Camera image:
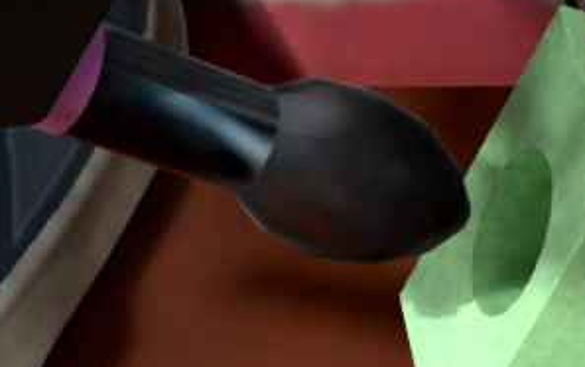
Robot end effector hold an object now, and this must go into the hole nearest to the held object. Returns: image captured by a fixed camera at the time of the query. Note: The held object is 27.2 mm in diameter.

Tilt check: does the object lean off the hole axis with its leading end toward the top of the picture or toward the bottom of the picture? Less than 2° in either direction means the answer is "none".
down
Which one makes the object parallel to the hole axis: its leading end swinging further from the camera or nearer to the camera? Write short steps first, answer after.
If it were straight, the object would be seen about 68° from end-on
It's seen about 59° from end-on
Its tail end leans 68 - 59 = 9° nearer to the camera, so its leading end points further from the camera
So: nearer
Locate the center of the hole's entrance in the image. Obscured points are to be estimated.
(511, 231)
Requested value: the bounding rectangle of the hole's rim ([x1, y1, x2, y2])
[471, 147, 552, 316]
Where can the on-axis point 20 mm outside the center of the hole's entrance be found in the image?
(397, 200)
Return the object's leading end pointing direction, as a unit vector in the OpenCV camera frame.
[0.84, 0.28, 0.47]
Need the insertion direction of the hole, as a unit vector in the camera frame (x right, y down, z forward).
[0.91, 0.24, 0.33]
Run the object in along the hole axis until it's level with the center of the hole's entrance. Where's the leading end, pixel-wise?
(510, 229)
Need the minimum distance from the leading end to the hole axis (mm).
0.5 mm
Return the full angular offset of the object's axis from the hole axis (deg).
10°
